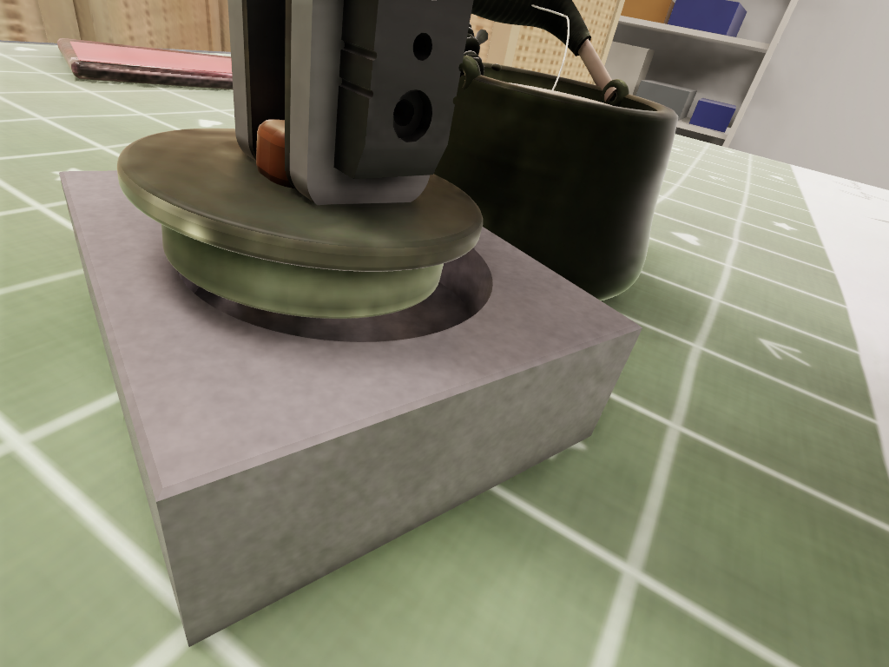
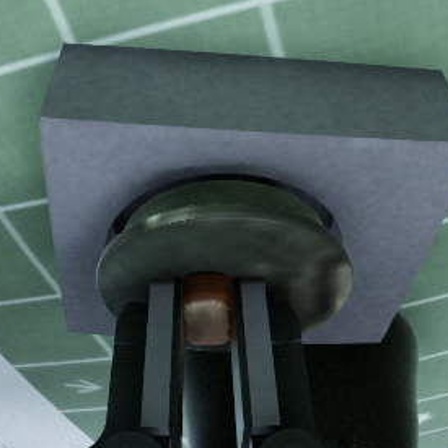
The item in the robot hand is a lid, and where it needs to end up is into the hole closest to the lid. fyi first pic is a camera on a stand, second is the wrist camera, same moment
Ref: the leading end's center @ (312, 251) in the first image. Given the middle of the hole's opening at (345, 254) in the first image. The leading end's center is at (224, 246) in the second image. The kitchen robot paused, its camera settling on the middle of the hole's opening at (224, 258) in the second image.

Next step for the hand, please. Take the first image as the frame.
Tilt the lid's back end 3 deg left, pivoting on its leading end. Move the lid 6.2 mm right and 3.9 mm farther from the camera. Then push it straight in.
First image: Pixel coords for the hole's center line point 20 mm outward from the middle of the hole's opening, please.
(352, 151)
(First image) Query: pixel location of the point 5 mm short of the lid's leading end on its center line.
(315, 226)
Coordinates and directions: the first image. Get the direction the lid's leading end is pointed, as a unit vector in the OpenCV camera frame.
[-0.23, 0.84, 0.50]
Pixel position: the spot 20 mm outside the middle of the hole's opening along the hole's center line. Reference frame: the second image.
(225, 324)
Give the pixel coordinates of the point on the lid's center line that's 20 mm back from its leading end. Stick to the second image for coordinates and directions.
(225, 317)
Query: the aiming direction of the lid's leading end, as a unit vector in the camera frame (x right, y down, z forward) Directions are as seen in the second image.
[0.00, -0.64, 0.77]
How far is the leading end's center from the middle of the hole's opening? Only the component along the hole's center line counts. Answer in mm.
1.8 mm
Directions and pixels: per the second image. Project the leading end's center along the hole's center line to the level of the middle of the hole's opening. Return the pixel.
(224, 240)
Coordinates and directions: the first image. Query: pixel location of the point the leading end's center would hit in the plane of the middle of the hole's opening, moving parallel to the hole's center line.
(312, 260)
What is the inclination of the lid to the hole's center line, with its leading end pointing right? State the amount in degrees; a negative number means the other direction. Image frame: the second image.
0
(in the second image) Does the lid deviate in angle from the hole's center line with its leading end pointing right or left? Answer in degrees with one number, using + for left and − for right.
0
